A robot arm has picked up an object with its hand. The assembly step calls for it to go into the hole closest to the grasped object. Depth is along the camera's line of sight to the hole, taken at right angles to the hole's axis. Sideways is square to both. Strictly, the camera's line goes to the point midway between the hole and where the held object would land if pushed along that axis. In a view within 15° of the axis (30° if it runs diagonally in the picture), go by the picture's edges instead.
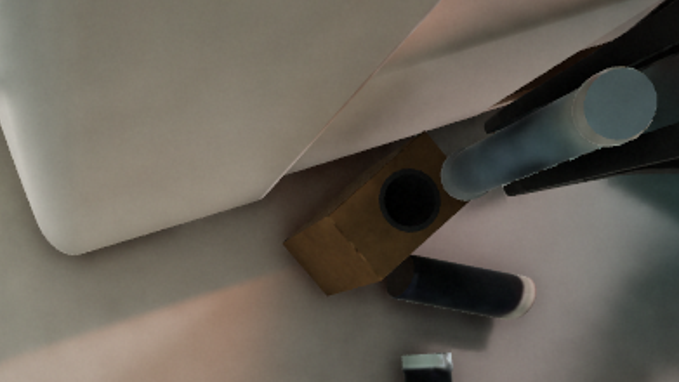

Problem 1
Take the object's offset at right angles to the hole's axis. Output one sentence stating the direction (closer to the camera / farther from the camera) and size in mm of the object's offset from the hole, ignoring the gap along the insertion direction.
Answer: The object is 3.1 mm farther from the camera.
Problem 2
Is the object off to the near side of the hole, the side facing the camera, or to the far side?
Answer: far
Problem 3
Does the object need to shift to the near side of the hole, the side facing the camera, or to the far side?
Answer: near
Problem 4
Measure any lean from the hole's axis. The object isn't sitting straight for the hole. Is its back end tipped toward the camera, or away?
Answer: Toward
